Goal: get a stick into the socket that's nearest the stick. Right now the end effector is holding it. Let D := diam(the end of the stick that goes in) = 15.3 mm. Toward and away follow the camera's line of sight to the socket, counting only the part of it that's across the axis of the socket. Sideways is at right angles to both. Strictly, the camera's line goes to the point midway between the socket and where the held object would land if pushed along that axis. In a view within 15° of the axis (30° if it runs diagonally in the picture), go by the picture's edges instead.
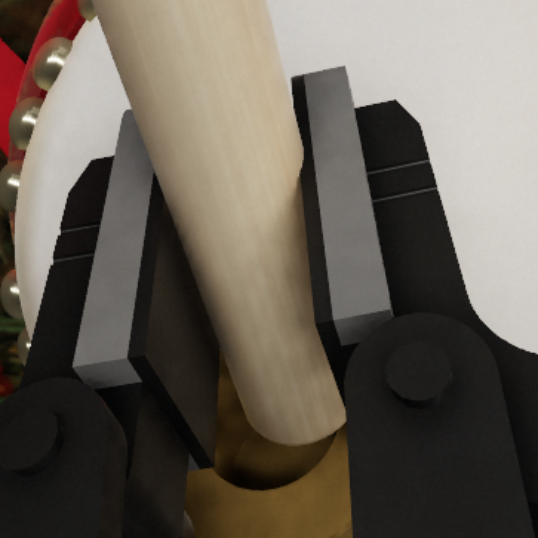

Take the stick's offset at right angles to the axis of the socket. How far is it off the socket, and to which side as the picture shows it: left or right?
4.9 mm to the right
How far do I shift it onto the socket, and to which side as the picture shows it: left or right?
4.9 mm to the left
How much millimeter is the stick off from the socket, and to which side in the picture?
4.9 mm to the right
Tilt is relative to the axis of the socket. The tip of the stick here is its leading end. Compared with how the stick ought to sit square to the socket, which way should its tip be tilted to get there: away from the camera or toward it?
Away from the camera
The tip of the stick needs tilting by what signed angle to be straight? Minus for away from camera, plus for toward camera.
-12°
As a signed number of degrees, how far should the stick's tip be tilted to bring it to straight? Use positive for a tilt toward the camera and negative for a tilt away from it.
-12°
